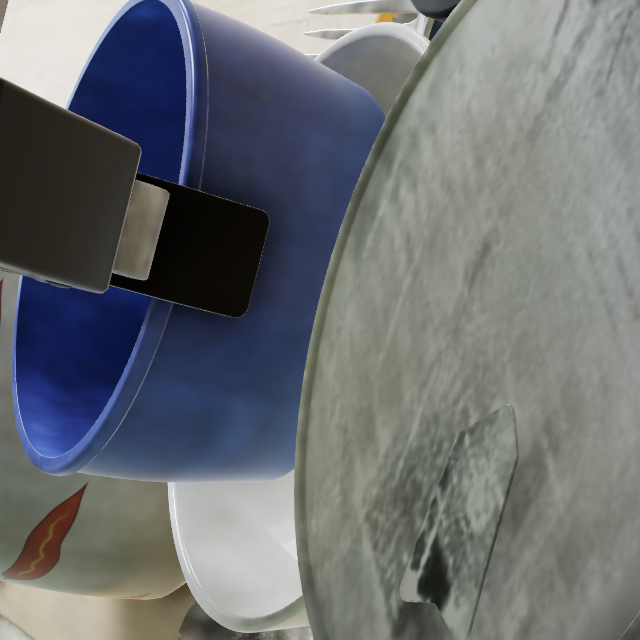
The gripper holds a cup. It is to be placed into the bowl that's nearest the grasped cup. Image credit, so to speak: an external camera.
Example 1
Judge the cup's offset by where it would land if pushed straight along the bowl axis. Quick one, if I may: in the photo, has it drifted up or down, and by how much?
Up, 9 mm
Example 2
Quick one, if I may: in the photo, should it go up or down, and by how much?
Down, 9 mm
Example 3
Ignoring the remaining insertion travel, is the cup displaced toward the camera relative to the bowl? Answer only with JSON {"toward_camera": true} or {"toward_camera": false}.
{"toward_camera": true}
